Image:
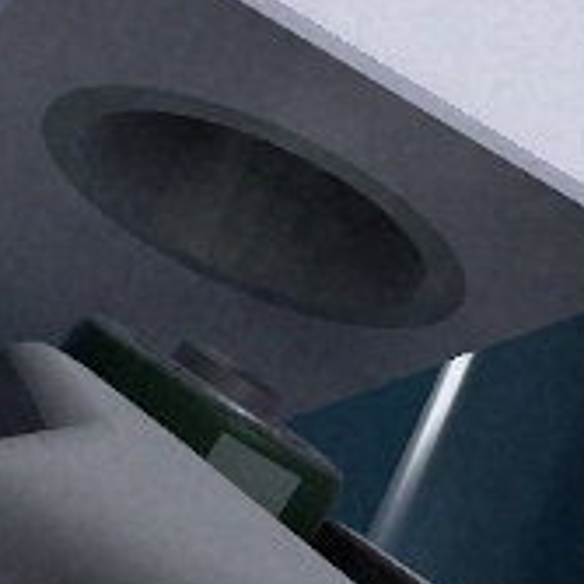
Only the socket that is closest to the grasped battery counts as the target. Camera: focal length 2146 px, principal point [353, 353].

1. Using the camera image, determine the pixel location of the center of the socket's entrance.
[252, 215]
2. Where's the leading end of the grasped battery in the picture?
[236, 364]
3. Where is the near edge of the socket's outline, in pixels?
[280, 146]
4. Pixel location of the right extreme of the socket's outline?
[423, 291]
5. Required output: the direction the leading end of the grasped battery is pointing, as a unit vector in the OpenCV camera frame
[0.54, -0.84, -0.01]
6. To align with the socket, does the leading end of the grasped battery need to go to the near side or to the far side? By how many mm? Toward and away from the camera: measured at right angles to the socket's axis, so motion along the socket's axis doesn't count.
0.4 mm to the near side
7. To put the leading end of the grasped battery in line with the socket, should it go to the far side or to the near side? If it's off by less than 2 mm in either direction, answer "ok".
ok
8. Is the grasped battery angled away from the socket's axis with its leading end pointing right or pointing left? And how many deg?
9 degrees right
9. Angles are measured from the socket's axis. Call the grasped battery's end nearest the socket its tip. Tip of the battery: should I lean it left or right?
Left.
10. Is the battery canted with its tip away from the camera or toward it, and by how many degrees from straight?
Tip toward the camera, 20°
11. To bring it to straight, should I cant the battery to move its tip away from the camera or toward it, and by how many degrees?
Tip away from the camera, 20°
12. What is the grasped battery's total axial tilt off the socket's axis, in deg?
22
